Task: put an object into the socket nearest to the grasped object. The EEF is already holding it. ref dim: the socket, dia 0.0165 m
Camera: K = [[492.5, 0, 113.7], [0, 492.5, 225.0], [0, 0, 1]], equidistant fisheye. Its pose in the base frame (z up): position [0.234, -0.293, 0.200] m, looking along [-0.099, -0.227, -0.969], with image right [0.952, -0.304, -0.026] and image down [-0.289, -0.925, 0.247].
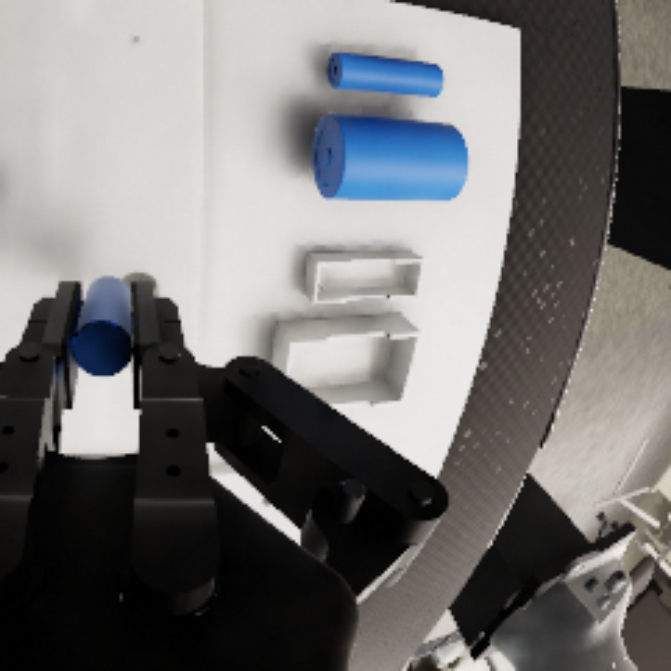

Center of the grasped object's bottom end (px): [108, 297]
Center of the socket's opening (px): [137, 292]
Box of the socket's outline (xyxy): [116, 272, 159, 311]
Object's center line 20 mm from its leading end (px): [106, 315]
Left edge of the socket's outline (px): [116, 291]
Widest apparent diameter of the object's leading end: 46 px
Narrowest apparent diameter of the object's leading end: 43 px
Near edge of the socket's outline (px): [138, 271]
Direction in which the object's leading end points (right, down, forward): [0.02, -0.14, 0.99]
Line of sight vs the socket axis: 22°
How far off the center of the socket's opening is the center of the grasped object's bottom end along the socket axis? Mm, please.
Unclear from this far: probably 13 to 33 mm. A closer look would help.
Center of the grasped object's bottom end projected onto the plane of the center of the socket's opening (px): [110, 279]
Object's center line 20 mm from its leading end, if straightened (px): [106, 321]
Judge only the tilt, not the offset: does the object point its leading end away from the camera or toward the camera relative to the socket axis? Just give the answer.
Away
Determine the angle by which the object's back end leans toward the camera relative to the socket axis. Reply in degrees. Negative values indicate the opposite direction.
6
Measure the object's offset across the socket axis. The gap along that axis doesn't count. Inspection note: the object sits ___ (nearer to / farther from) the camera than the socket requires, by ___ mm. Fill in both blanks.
Nearer to, 4.9 mm
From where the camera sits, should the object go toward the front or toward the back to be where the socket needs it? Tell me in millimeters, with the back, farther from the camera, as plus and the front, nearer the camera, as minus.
+4.9 mm
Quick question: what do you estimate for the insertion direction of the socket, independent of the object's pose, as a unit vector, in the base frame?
[0.00, 0.00, -1.00]
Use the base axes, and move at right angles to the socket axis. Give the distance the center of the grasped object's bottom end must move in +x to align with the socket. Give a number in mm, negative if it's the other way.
8.8
